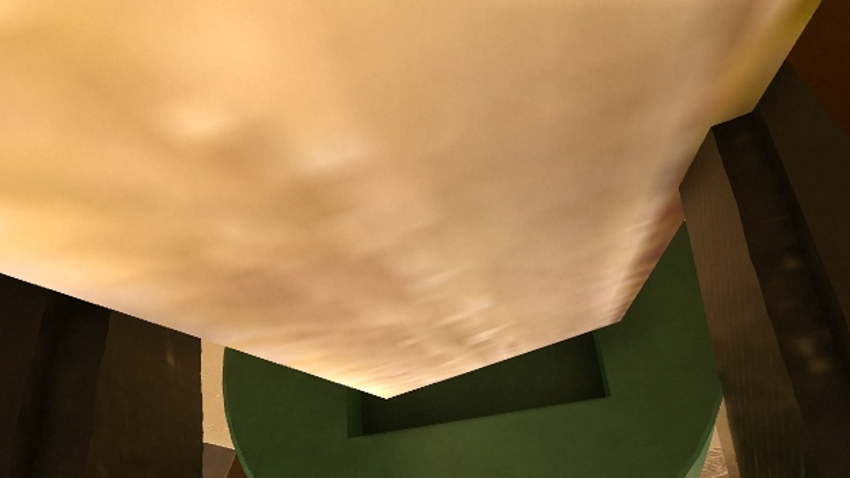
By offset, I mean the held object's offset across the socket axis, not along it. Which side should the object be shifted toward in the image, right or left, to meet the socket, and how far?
Left, 4.2 mm
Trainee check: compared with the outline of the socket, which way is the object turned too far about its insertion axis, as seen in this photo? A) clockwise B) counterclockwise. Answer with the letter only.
B
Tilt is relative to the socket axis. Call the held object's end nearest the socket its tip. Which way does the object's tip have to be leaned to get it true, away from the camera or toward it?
Toward
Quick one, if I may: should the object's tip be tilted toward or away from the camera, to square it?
Toward
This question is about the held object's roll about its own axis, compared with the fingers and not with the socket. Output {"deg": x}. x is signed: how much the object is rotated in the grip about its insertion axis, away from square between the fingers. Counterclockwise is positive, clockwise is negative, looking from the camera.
{"deg": 10}
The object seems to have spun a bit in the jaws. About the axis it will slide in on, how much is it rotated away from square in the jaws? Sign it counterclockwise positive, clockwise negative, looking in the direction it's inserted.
10°
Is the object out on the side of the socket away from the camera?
Yes
